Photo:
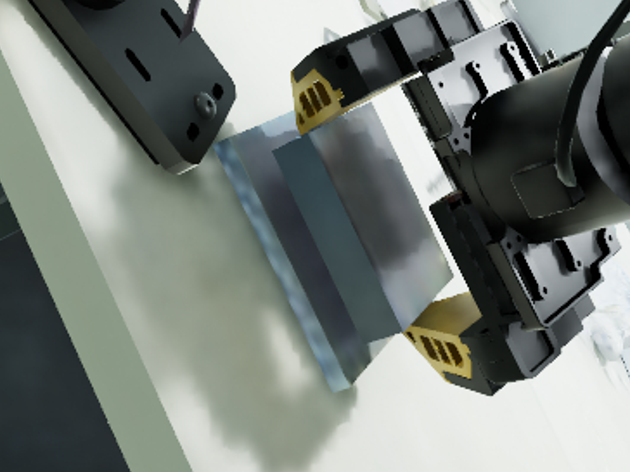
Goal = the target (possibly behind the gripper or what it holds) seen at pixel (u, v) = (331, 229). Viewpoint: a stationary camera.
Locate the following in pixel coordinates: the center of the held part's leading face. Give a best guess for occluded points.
[349, 222]
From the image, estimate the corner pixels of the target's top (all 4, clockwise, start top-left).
[227, 135], [315, 100], [418, 308], [350, 388]
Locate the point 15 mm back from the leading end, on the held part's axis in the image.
[377, 211]
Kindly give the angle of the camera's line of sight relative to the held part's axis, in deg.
60.8°
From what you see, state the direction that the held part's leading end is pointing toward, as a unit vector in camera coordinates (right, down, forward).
[-0.74, 0.39, 0.55]
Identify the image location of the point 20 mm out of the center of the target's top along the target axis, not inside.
[367, 213]
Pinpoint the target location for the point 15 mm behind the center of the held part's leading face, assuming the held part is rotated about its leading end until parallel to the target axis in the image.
[378, 210]
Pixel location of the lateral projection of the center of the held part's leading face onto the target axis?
[357, 218]
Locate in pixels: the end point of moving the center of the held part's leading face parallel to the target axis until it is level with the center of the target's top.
[323, 233]
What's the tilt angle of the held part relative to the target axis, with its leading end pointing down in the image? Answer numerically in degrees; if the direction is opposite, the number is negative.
-1.0
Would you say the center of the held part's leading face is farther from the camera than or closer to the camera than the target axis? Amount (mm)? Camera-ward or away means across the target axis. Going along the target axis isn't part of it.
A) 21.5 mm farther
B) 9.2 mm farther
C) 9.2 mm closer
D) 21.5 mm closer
C
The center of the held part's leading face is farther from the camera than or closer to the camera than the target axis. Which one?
Closer
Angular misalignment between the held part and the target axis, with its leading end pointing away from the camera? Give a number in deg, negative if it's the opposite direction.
4.0
